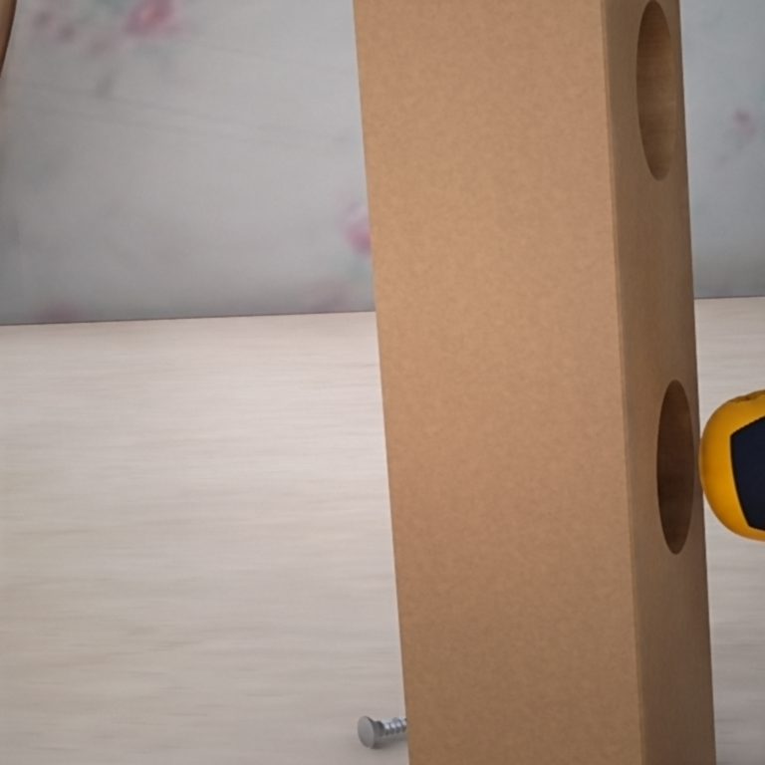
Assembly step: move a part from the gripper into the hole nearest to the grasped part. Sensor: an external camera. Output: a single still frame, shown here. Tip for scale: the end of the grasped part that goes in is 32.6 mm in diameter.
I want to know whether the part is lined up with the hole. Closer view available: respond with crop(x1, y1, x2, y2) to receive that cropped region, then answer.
crop(405, 270, 765, 630)
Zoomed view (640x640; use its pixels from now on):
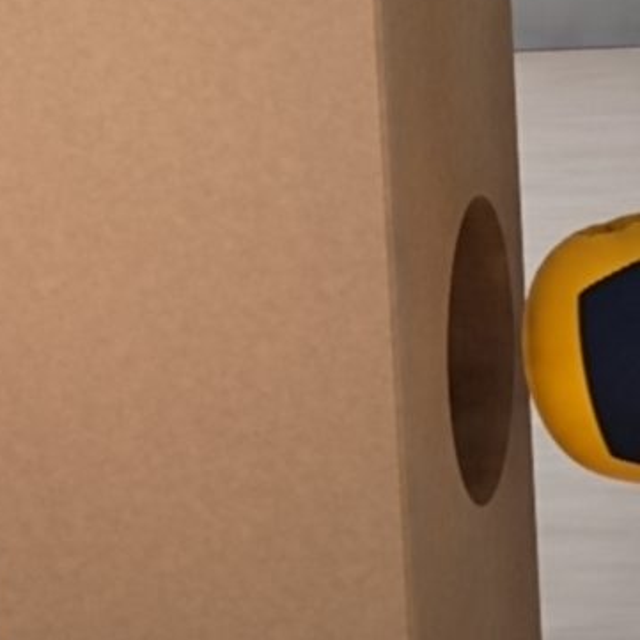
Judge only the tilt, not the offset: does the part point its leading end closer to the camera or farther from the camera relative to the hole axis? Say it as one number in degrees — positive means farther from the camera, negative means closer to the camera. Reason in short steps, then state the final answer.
If it were straight, the part would be seen about 78° from end-on
It's seen about 70° from end-on
Its tail end leans 78 - 70 = 8° closer to the camera, so its leading end points farther from the camera
So: 8
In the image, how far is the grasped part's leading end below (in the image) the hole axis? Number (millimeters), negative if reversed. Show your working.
Leading end at [538, 362], hole at [481, 350]
Gap along the axis ≈ 6.7 mm
Pushed straight in, it lands at [477, 361]
Its miss has a component of 11.3 px down in the image
Scale that way ≈ 9.18 px/mm
Offset = 11.3 / 9.18 = 1.2 mm
So: 1.2
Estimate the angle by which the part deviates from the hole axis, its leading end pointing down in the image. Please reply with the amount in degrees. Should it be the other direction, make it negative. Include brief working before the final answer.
Leading end at [538, 362]
10 mm back along its center line: [626, 351]
If it were straight, that would be at [630, 362]
The difference has a component of 11.9 px up in the image
At about 9.35 px/mm, that's 11.9 / 9.35 = 1.3 mm
Its tail end leans asin(1.3 / 10) = 7° that way, so its leading end points down in the image
So: 7
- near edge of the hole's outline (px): [446, 350]
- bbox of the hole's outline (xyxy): [447, 195, 514, 506]
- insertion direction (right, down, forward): [-0.94, 0.01, 0.35]
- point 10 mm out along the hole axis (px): [572, 351]
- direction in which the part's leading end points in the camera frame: [-0.87, 0.14, 0.48]
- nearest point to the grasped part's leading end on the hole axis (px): [542, 350]
